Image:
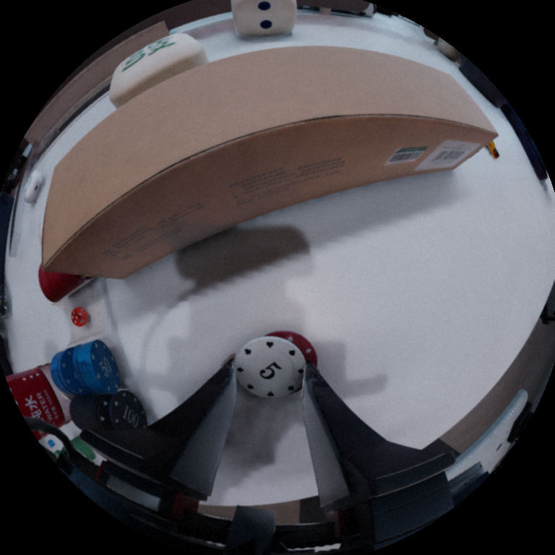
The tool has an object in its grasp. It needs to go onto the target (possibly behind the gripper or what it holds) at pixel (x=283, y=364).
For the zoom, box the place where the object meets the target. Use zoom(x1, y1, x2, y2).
zoom(200, 290, 380, 470)
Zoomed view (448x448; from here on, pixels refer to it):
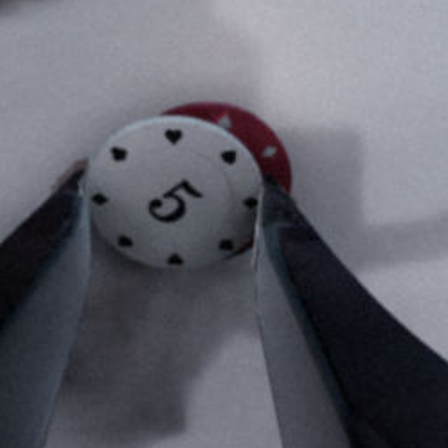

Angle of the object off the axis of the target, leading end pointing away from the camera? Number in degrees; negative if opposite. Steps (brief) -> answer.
If it were straight, the object would be seen about 24° from end-on
It's seen about 31° from end-on
Its rear end leans 31 - 24 = 7° away from the camera, so its leading end points towards the camera
So: -7

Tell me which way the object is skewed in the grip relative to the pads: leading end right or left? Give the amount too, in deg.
Can't tell exactly from this view: probably between 13° left and 18° right. A closer look or another angle would help.

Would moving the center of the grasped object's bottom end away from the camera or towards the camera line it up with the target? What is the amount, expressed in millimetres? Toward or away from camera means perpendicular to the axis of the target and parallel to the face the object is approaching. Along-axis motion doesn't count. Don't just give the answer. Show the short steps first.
Leading end at (174, 194), target at (206, 186)
Gap along the axis ≈ 2.8 mm
Pushed straight on, it lands at (175, 190)
Its miss has a component of 4.2 px away from the camera
Scale that way ≈ 3.98 px/mm
Offset = 4.2 / 3.98 = 1.1 mm
So: Towards, 1.1 mm

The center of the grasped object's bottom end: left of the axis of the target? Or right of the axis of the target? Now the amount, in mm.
Left, 7.1 mm

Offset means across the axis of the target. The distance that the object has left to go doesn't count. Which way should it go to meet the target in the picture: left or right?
Right

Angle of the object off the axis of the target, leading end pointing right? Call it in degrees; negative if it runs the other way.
1

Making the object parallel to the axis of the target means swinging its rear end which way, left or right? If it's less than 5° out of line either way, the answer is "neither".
neither

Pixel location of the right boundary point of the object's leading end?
(263, 195)

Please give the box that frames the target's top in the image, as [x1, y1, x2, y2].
[120, 104, 292, 258]

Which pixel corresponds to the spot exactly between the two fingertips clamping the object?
(174, 189)

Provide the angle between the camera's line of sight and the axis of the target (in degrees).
23°

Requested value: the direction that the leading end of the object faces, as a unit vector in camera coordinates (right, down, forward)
[0.03, -0.08, 1.00]

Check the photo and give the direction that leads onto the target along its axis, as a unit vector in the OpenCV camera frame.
[0.00, 0.04, 1.00]
